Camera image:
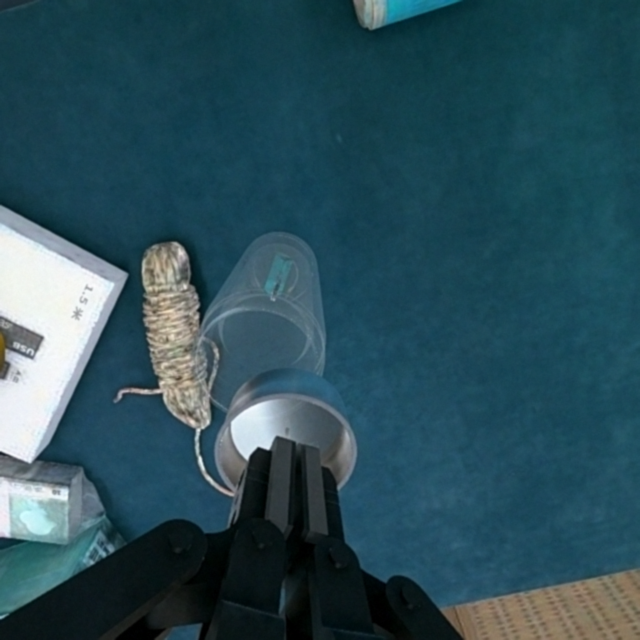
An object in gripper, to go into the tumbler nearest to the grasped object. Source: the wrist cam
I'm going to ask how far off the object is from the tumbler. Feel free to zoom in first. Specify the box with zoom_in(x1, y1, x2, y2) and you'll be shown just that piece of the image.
zoom_in(170, 240, 440, 510)
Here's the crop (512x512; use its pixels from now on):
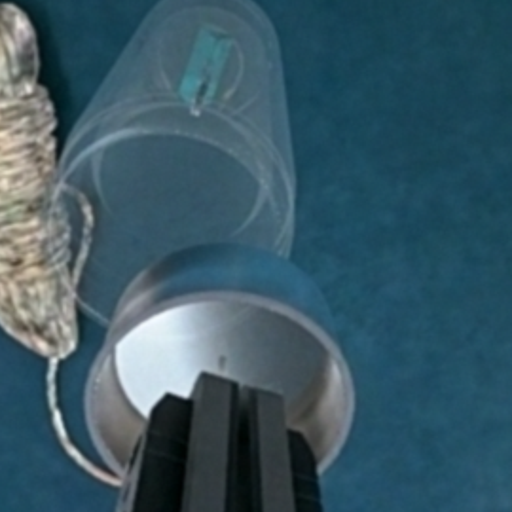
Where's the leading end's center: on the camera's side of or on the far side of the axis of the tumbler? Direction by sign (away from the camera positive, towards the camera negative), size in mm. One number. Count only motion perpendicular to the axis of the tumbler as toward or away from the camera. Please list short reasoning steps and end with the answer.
Leading end at (223,341), tumbler at (166,238)
Gap along the axis ≈ 31.8 mm
Pushed straight in, it lands at (228,267)
Its miss has a component of 21.0 px away from the camera
Scale that way ≈ 3.58 px/mm
Offset = 21.0 / 3.58 = 5.9 mm
Final answer: 5.9
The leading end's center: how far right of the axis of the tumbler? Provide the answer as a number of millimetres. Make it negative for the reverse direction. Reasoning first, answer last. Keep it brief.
Leading end at (223,341), tumbler at (166,238)
Gap along the axis ≈ 31.8 mm
Pushed straight in, it lands at (228,267)
Its miss has a component of 64.8 px right
Scale that way ≈ 4.05 px/mm
Offset = 64.8 / 4.05 = 16.0 mm
Final answer: 16.0
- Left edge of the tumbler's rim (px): (54,223)
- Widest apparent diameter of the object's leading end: 224 px
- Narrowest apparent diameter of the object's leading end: 188 px
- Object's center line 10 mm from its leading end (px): (222,370)
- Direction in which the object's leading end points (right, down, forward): [-0.05, -0.36, 0.93]
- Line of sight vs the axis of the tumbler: 28 deg
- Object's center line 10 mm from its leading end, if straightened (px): (221,370)
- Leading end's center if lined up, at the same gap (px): (150,308)
